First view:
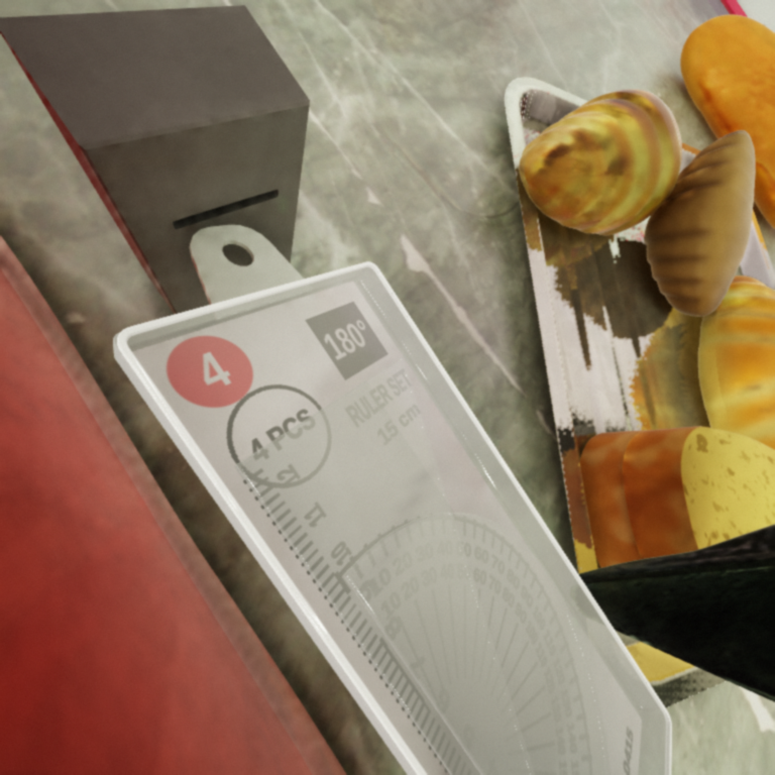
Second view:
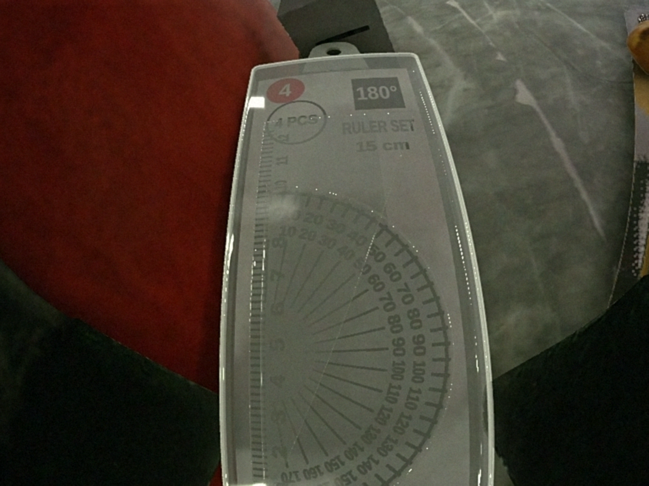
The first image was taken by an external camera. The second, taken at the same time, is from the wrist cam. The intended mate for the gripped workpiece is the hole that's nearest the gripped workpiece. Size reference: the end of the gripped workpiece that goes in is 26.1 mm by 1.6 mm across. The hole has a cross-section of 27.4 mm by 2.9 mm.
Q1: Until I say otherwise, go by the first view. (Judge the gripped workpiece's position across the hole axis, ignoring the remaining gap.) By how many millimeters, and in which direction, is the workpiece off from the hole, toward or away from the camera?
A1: 0.9 mm toward the camera
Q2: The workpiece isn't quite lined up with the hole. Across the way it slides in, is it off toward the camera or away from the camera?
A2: toward
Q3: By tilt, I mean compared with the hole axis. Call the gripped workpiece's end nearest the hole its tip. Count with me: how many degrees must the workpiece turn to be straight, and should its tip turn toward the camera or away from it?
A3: 2 degrees, away from the camera.
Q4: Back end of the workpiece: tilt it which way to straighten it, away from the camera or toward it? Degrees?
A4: Toward the camera, 2°
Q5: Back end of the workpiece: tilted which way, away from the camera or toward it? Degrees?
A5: Away from the camera, 2°
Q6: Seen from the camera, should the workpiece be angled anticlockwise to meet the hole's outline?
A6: Yes
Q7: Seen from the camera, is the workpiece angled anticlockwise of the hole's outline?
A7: No
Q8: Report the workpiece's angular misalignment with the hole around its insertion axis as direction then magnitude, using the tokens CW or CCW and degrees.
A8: CW 18
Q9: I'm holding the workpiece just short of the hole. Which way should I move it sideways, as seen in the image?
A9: Right.
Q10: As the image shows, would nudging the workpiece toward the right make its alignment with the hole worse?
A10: No
